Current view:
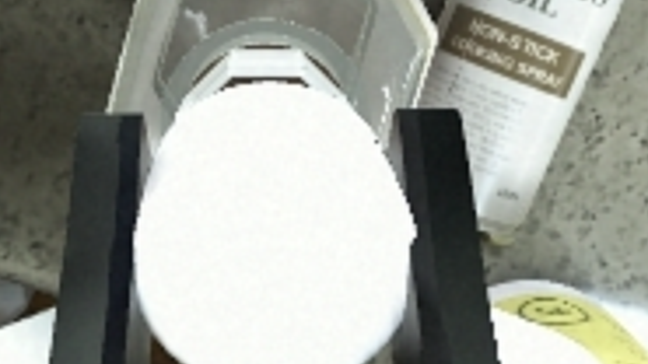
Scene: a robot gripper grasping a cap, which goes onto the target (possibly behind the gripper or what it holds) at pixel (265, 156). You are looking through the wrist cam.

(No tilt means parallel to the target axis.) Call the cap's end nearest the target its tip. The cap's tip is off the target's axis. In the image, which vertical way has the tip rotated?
Up
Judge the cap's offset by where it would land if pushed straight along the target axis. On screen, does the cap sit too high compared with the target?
No
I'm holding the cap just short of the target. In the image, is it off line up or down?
down
